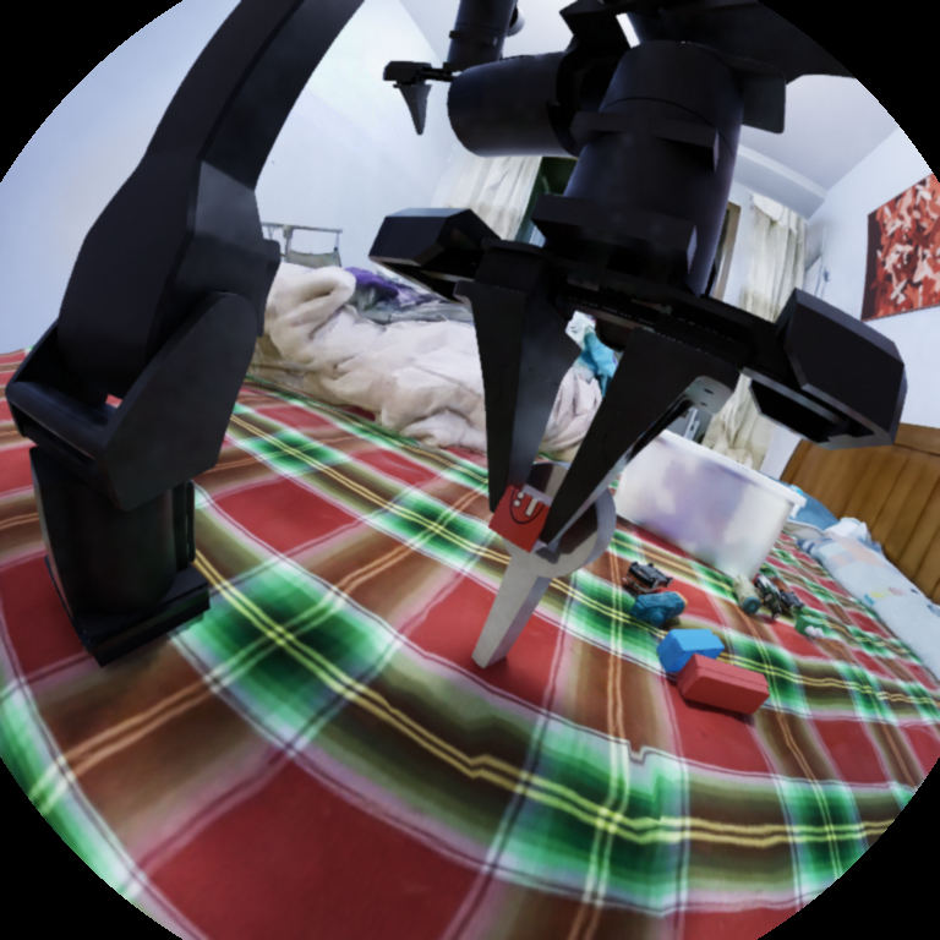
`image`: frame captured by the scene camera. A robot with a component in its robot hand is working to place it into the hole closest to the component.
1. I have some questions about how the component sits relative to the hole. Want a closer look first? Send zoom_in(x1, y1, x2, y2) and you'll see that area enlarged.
zoom_in(480, 460, 620, 600)
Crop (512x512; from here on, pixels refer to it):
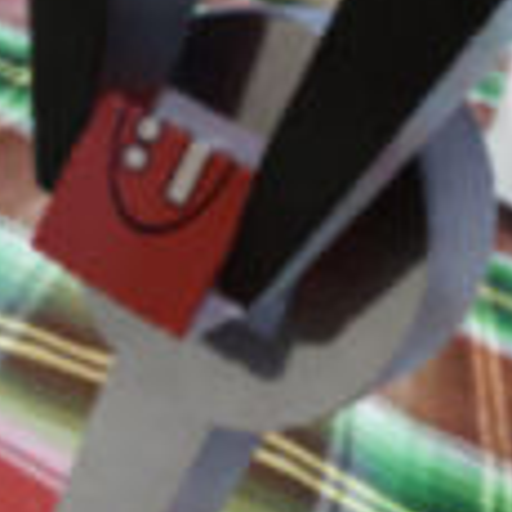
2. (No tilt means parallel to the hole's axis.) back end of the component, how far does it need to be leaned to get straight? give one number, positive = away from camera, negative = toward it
+12°
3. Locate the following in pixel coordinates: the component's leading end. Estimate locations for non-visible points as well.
[205, 201]
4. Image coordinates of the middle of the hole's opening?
[234, 224]
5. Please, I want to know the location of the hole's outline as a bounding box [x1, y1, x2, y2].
[139, 108, 337, 341]
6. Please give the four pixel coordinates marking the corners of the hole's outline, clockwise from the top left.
[198, 108], [337, 192], [269, 341], [139, 252]
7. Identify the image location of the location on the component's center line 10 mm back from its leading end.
[170, 208]
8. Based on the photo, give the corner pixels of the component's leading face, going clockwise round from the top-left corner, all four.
[170, 86], [317, 168], [240, 317], [100, 231]
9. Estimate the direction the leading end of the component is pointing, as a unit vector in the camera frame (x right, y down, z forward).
[0.50, 0.04, 0.87]
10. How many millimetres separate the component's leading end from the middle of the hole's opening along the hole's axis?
4.8 mm
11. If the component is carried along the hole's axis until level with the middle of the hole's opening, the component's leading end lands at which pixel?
[230, 196]
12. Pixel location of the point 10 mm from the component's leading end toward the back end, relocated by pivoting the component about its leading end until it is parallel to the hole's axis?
[151, 213]
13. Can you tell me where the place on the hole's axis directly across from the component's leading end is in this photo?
[210, 230]
